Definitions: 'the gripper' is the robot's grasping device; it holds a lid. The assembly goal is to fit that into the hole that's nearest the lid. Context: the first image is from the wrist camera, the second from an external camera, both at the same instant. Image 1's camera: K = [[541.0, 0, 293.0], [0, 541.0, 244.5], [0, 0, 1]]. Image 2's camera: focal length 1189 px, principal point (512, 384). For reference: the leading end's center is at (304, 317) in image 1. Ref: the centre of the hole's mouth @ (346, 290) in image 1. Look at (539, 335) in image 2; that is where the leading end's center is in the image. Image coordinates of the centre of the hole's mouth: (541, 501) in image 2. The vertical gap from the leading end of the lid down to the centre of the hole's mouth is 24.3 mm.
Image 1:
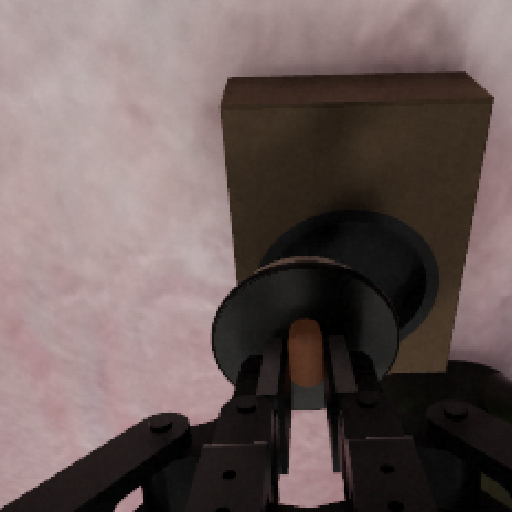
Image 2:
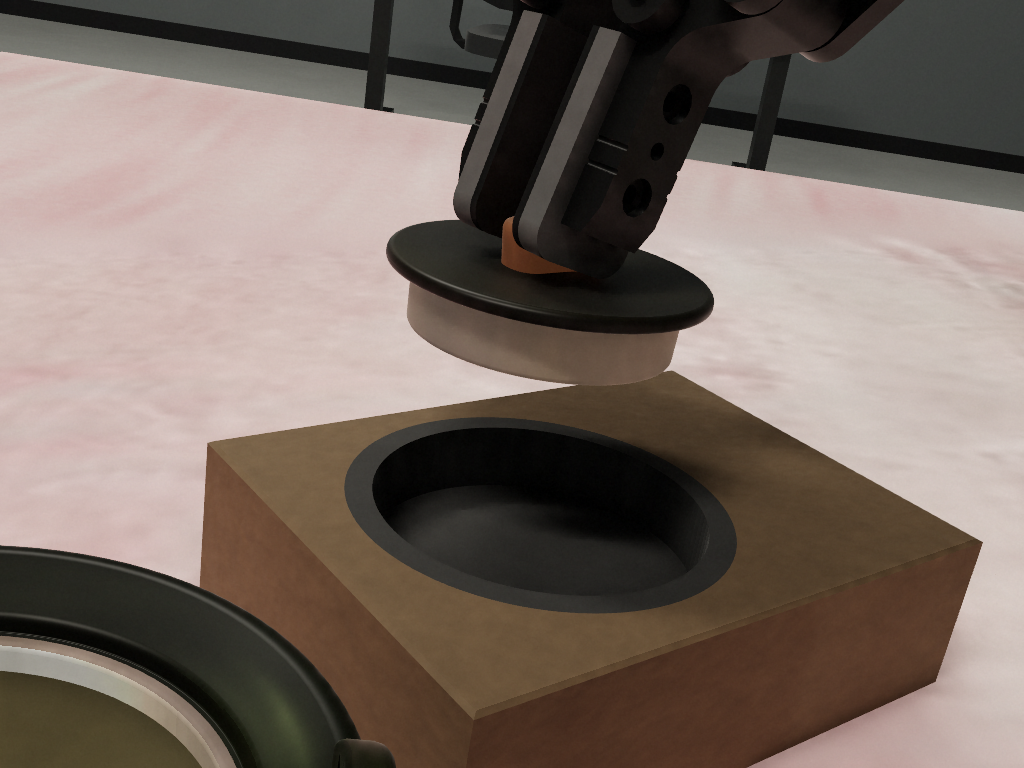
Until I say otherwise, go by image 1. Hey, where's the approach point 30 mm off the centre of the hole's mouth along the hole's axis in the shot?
(356, 345)

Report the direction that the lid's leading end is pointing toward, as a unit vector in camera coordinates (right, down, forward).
[-0.01, -0.50, 0.86]

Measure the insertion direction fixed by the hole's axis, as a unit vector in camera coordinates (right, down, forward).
[-0.02, -0.53, 0.85]

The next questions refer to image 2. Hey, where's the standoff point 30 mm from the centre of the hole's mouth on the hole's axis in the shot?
(569, 343)

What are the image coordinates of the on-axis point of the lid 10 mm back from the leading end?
(548, 283)

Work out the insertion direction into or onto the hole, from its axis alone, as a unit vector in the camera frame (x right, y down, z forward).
[-0.15, 0.91, 0.38]

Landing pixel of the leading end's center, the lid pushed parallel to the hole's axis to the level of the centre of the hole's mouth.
(519, 454)

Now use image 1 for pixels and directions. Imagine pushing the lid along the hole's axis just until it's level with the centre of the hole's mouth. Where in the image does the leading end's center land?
(302, 275)

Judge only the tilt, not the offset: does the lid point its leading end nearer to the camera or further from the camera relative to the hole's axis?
further

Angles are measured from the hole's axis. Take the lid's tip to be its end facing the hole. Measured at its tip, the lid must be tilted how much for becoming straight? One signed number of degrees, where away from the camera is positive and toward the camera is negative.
-2°

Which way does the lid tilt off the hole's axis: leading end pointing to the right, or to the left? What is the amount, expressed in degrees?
0°

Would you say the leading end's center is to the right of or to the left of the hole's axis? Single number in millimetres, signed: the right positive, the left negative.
-15.9

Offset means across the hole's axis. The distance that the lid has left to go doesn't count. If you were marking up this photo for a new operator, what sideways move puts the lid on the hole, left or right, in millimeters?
Right, 15.9 mm

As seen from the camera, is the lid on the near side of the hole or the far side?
near

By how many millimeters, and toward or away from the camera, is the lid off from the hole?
9.2 mm toward the camera.

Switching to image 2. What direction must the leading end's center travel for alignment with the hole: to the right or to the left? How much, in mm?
right, 5.5 mm
